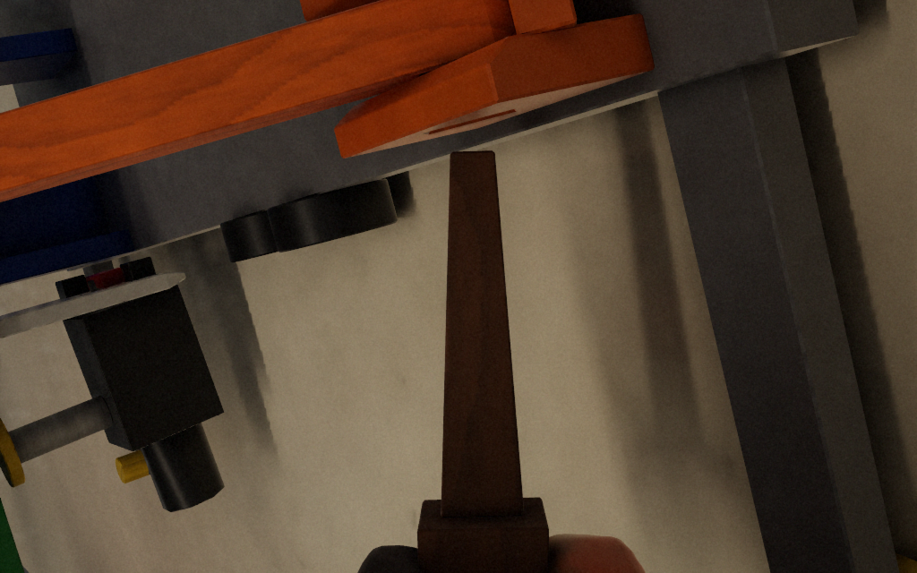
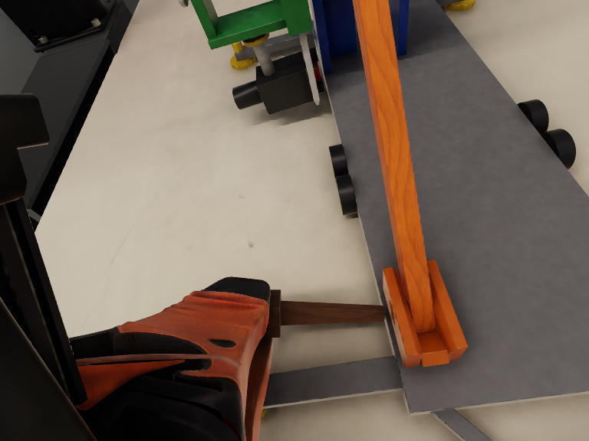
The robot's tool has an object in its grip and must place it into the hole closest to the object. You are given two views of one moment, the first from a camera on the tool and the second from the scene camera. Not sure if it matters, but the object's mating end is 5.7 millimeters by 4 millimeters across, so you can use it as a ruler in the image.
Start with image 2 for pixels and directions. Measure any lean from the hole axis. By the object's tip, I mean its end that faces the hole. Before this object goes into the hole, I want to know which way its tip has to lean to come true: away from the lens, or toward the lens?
Toward the lens

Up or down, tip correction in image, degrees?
Up 10°

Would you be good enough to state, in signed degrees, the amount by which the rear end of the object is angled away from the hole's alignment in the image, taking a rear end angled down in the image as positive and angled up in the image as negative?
-10°
